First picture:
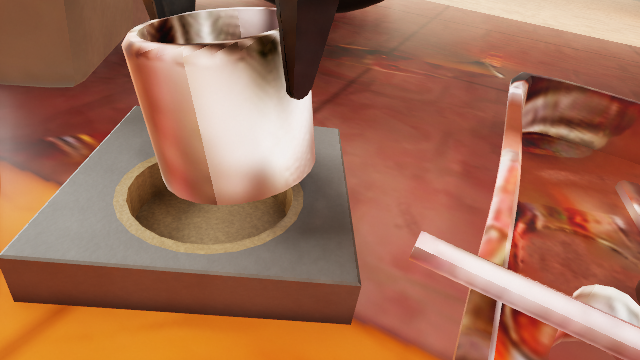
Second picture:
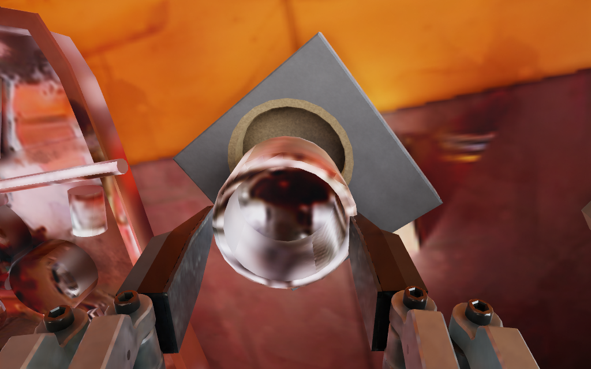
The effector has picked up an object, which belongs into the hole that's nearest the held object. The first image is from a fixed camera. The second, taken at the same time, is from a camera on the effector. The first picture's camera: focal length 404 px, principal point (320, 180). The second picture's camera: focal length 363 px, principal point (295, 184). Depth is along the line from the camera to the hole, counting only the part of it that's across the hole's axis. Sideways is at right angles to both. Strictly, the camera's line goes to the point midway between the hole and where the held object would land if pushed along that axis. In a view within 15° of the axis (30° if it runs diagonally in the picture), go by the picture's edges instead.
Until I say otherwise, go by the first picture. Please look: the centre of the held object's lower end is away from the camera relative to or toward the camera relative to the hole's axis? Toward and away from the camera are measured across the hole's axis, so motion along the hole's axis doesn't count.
away

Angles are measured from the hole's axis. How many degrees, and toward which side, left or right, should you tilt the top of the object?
11 degrees, right

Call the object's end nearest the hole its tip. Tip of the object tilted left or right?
Right

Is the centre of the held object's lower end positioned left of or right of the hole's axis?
right
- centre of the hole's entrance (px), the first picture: (213, 190)
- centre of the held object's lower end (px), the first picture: (240, 160)
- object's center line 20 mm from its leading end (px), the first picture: (231, 106)
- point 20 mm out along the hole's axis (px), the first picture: (213, 138)
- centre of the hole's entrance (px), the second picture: (289, 162)
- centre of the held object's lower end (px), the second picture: (286, 190)
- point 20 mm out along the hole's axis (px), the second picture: (282, 176)
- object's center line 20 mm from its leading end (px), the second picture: (286, 204)
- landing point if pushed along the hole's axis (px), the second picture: (289, 185)
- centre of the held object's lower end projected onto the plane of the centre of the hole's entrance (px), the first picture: (240, 177)

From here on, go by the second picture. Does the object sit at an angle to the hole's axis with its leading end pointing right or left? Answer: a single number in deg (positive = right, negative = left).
-5

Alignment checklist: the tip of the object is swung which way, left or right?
left
